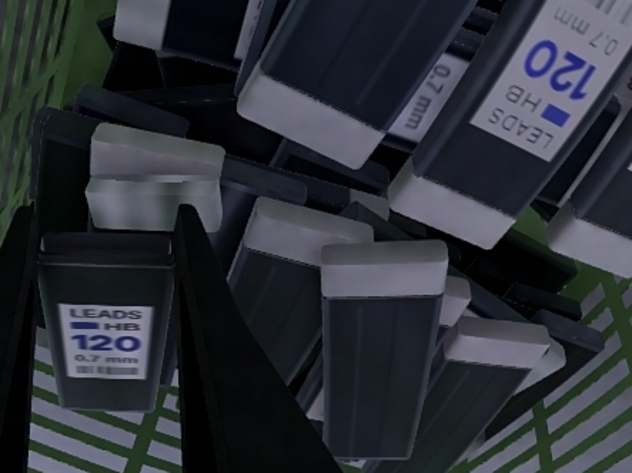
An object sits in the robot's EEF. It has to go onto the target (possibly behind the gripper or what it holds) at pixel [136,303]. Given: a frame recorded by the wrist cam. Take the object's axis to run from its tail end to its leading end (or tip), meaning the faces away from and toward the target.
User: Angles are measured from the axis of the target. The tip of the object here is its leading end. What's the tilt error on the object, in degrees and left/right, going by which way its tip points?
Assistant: 14° left

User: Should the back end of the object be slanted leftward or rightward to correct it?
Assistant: It should be slanted leftward.

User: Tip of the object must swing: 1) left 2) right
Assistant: 2

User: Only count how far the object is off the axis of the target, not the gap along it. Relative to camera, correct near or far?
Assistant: Far

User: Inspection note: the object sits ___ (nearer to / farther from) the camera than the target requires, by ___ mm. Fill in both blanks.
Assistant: Nearer to, 1 mm

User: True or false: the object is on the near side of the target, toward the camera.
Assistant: True

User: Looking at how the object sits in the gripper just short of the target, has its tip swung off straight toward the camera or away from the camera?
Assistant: Its tip has swung 5° toward the camera.

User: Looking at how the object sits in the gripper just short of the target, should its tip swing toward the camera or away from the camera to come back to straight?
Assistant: Its tip should swing 5° away from the camera.

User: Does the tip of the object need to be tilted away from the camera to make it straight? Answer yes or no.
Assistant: yes

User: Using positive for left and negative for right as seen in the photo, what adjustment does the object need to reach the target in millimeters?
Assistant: -5 mm

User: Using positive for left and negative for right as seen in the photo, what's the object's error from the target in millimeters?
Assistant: +5 mm

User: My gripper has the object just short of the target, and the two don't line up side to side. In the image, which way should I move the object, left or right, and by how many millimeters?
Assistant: Right, 5 mm

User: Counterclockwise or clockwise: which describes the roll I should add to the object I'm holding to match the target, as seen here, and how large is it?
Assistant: Clockwise, 2°.
